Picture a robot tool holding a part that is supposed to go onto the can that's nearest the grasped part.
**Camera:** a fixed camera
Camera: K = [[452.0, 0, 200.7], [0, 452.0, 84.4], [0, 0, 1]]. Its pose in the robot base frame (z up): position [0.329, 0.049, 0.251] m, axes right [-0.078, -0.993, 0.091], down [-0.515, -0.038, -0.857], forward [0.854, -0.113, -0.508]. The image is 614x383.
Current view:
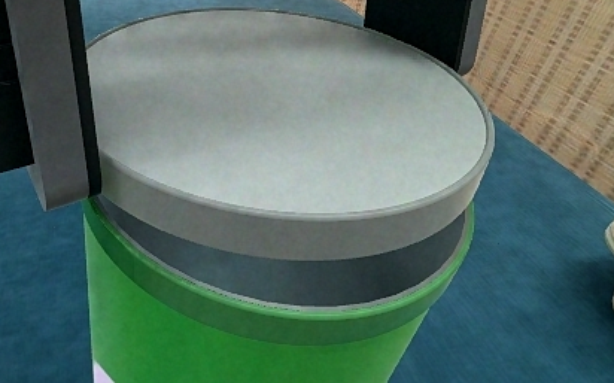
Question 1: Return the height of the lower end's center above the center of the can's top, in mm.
5.1 mm

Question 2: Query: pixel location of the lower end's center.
[263, 105]

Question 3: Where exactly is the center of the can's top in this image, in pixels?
[269, 139]

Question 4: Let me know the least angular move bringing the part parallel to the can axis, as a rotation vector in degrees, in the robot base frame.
[3, -3, 0]

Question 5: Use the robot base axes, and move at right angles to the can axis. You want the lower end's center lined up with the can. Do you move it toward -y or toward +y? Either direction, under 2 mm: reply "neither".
neither

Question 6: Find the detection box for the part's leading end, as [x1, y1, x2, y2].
[64, 33, 478, 262]

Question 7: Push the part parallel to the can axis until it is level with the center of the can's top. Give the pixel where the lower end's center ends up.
[258, 127]

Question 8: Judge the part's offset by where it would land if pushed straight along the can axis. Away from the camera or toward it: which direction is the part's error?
Away from the camera.

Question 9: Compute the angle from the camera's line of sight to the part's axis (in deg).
59.9°

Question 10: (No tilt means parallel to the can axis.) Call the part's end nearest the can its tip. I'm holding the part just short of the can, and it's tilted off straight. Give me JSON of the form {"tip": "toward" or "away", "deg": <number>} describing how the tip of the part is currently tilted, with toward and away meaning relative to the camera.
{"tip": "toward", "deg": 1.7}

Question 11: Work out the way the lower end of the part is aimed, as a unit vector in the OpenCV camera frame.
[-0.04, 0.88, 0.47]

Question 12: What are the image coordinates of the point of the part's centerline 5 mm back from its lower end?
[266, 80]

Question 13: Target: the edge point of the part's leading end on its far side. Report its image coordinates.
[279, 36]

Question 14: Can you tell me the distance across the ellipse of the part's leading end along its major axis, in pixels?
419 px

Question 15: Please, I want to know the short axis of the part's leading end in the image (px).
224 px

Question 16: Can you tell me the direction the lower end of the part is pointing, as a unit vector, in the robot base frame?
[-0.05, -0.05, -1.00]

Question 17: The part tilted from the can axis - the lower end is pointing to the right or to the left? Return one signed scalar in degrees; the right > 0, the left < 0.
3.3

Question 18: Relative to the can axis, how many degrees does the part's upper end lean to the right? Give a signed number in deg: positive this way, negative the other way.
-3.3
